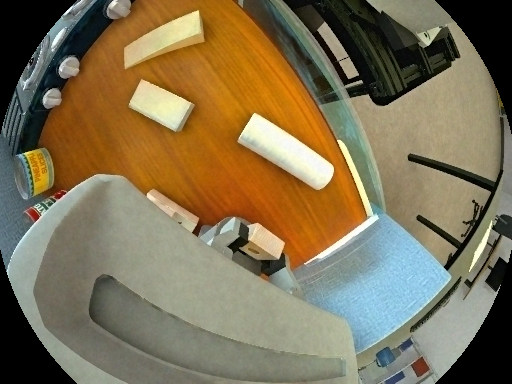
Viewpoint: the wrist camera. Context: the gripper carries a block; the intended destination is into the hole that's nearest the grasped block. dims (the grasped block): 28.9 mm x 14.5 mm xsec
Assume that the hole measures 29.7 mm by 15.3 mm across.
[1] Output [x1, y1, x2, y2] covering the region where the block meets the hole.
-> [180, 170, 280, 270]
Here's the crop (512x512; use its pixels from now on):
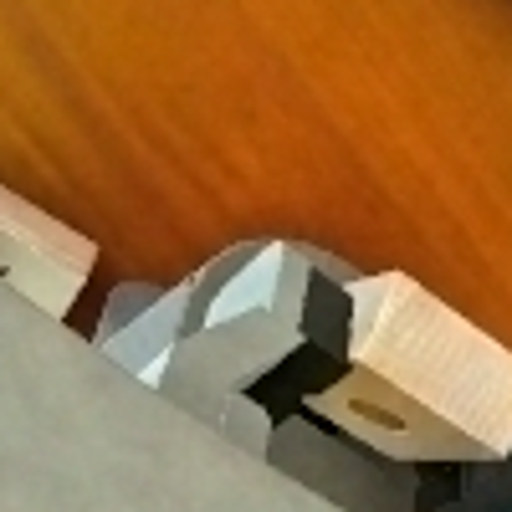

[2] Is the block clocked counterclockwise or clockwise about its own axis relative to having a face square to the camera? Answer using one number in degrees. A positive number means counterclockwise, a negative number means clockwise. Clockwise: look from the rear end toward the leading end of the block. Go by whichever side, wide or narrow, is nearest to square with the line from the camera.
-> -36

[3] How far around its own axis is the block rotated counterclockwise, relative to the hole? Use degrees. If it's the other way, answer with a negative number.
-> 1

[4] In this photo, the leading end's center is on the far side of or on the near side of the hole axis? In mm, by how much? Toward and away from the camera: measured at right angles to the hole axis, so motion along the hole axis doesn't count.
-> 2.1 mm to the near side

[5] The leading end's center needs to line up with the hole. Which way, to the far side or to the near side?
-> Far side

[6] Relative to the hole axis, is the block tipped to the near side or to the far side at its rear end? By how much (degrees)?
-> 17° to the near side

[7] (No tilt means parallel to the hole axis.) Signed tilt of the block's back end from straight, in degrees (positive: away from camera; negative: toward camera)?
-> -17°

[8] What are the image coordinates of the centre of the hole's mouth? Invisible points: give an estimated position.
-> (327, 392)

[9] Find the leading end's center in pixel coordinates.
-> (344, 380)

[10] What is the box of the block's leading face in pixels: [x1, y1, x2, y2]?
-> [255, 296, 425, 459]

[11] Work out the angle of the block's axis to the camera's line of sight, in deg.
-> 31

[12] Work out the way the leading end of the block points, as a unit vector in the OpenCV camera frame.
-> [-0.56, 0.29, 0.78]

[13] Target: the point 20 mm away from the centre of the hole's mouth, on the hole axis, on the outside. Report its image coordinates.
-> (407, 348)

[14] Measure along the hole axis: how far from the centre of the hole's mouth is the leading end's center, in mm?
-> 6.9 mm

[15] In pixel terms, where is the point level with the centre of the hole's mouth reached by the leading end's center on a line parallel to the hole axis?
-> (318, 394)

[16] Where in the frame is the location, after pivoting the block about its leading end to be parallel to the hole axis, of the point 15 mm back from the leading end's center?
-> (407, 345)

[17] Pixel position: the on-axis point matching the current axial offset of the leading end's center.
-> (353, 378)
